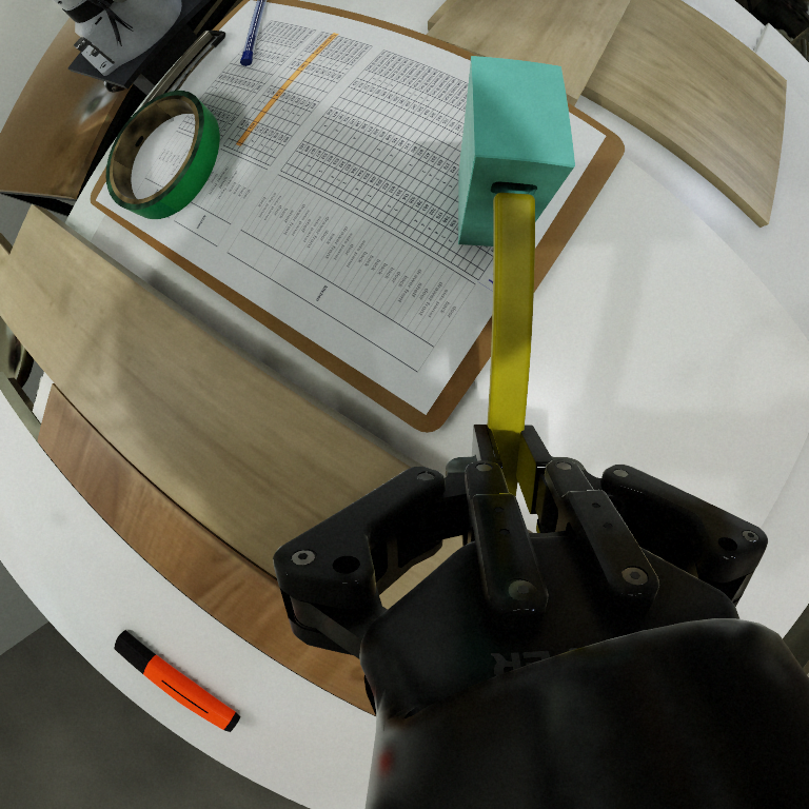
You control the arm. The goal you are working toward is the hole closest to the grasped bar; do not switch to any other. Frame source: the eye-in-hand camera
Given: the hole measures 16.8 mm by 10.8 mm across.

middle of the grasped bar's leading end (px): (513, 194)
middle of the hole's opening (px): (513, 189)
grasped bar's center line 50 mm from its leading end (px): (512, 324)
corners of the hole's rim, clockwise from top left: (493, 181), (539, 185), (532, 196), (489, 193)
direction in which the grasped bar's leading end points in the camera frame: [-0.01, -0.94, -0.34]
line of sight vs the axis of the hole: 65°
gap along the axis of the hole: 0.12 cm
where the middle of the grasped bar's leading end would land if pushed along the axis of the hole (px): (513, 191)
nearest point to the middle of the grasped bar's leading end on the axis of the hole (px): (513, 191)
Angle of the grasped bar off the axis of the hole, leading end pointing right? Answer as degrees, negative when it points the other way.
1
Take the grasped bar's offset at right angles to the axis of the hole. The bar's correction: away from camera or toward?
Toward the camera.
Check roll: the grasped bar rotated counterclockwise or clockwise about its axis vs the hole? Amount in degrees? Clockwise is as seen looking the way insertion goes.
0°
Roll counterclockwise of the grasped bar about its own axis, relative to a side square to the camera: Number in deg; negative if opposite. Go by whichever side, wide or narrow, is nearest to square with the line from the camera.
-10
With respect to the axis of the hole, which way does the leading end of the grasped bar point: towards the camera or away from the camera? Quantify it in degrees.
towards, 14°
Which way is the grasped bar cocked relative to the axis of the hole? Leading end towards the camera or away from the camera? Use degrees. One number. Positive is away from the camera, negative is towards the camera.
-14
